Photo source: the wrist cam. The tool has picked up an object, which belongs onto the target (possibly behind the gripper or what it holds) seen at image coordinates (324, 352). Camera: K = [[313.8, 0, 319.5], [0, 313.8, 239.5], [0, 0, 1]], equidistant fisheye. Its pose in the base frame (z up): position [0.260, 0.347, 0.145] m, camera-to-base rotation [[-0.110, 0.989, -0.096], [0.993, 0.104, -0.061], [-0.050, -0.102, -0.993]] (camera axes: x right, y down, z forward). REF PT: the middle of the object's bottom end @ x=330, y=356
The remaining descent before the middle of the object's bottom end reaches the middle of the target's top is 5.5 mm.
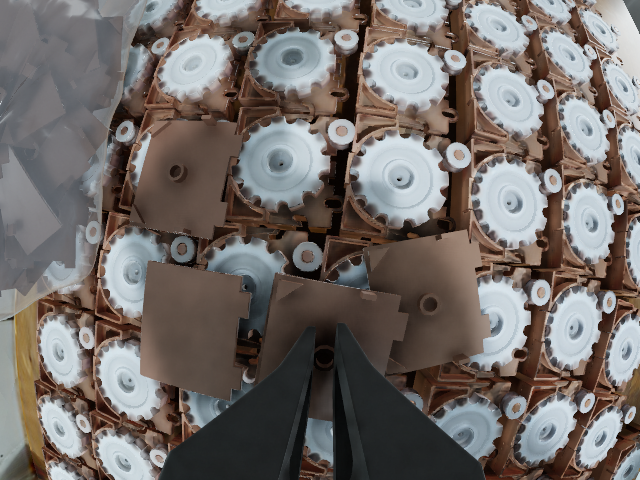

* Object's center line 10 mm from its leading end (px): x=331, y=365
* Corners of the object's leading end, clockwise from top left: x=277, y=273, x=410, y=297, x=378, y=424, x=255, y=404
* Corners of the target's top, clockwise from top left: x=274, y=270, x=402, y=296, x=371, y=423, x=250, y=399
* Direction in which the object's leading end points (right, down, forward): [0.02, 0.04, 1.00]
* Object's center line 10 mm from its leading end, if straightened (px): x=330, y=363
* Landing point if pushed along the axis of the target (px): x=331, y=352
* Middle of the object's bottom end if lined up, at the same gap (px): x=323, y=355
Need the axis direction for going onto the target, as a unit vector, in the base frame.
[0.00, 0.00, -1.00]
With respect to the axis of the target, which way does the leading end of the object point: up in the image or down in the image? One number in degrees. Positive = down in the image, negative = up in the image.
-4
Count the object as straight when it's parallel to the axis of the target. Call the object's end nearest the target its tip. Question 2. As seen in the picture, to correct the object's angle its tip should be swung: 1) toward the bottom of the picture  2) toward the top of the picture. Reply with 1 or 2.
1
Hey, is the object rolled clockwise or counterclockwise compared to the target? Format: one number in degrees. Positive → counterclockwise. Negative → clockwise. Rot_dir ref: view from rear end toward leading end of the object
1
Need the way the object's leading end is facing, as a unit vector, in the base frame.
[-0.06, -0.04, -1.00]
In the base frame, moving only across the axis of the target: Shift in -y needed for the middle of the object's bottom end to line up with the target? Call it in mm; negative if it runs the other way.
2.9
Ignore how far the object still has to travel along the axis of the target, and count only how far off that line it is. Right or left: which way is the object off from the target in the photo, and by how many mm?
Right, 2.9 mm
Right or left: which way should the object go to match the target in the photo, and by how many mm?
Left, 2.9 mm
